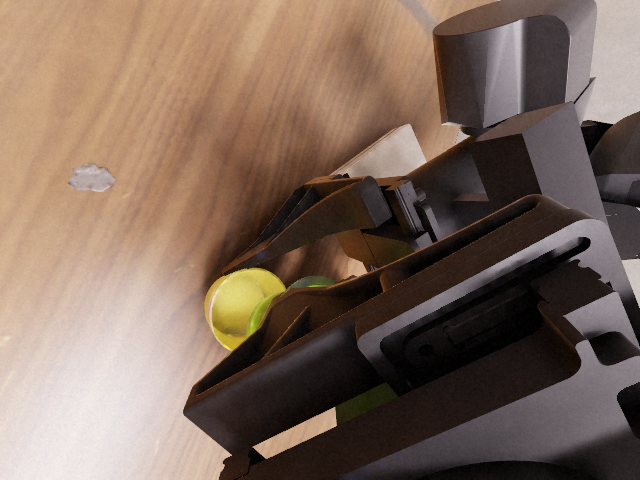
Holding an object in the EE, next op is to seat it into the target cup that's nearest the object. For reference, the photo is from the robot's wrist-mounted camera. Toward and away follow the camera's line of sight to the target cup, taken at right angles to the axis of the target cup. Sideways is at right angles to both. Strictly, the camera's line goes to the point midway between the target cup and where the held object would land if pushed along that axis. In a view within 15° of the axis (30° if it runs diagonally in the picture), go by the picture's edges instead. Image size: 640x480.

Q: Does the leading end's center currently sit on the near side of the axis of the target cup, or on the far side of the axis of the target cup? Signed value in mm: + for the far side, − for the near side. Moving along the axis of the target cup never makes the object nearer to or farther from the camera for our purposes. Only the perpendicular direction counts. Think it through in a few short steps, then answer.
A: Leading end at [277, 329], target cup at [252, 310]
Gap along the axis ≈ 26.1 mm
Pushed straight in, it lands at [258, 320]
Its miss has a component of 9.6 px to the far side
Scale that way ≈ 1.49 px/mm
Offset = 9.6 / 1.49 = 6.4 mm
Final answer: 6.4
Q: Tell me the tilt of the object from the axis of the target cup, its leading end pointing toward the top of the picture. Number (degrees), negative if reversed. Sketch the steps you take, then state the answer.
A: Leading end at [277, 329]
10 mm back along its center line: [288, 330]
If it were straight, that would be at [286, 332]
The difference has a component of 2.9 px toward the top of the picture
At about 1.95 px/mm, that's 2.9 / 1.95 = 1.5 mm
Its back end leans asin(1.5 / 10) = 9° that way, so its leading end points toward the bottom of the picture
Final answer: -9
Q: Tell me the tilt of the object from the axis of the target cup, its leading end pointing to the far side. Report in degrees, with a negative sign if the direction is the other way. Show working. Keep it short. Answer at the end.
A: Leading end at [277, 329]
10 mm back along its center line: [288, 330]
If it were straight, that would be at [286, 332]
The difference has a component of 1.1 px to the far side
At about 1.62 px/mm, that's 1.1 / 1.62 = 0.7 mm
Its back end leans asin(0.7 / 10) = 4° that way, so its leading end points to the near side
Final answer: -4
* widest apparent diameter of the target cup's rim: 84 px
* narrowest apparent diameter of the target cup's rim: 73 px
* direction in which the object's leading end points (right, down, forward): [-0.65, 0.11, 0.75]
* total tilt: 9°
